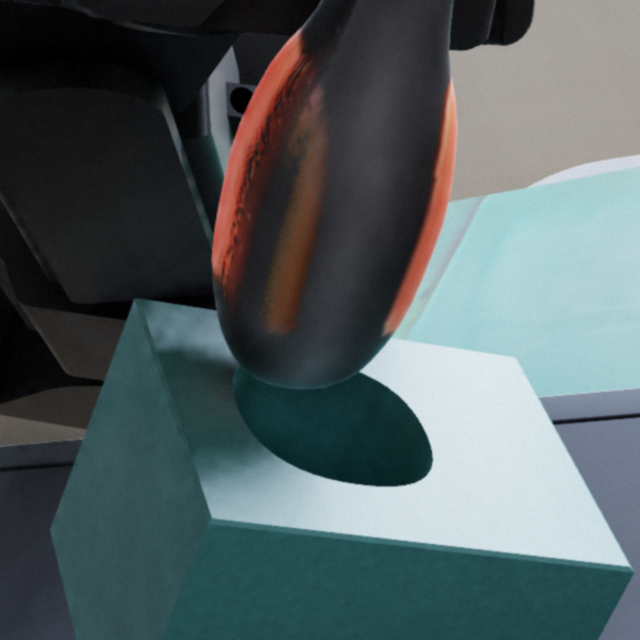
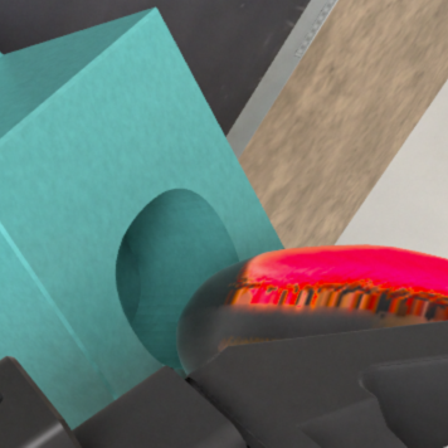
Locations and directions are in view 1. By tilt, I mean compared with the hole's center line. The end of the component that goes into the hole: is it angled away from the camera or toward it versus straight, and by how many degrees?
Away from the camera, 6°

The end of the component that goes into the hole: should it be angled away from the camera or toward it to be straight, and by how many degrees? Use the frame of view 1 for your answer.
Toward the camera, 6°

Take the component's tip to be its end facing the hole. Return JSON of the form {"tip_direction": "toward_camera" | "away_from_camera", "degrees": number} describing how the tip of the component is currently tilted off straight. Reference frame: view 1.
{"tip_direction": "away_from_camera", "degrees": 6}

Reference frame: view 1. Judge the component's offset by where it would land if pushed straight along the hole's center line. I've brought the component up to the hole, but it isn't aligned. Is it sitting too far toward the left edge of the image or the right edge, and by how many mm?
The left edge, 10.3 mm

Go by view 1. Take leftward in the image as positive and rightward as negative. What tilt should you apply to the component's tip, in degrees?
5°

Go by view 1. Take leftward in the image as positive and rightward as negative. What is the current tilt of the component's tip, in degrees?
-5°

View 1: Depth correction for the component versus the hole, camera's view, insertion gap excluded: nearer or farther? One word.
nearer

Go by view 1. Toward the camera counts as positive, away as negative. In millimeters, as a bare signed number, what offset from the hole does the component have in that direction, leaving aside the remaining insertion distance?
-2.9

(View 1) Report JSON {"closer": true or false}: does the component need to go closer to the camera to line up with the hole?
{"closer": true}
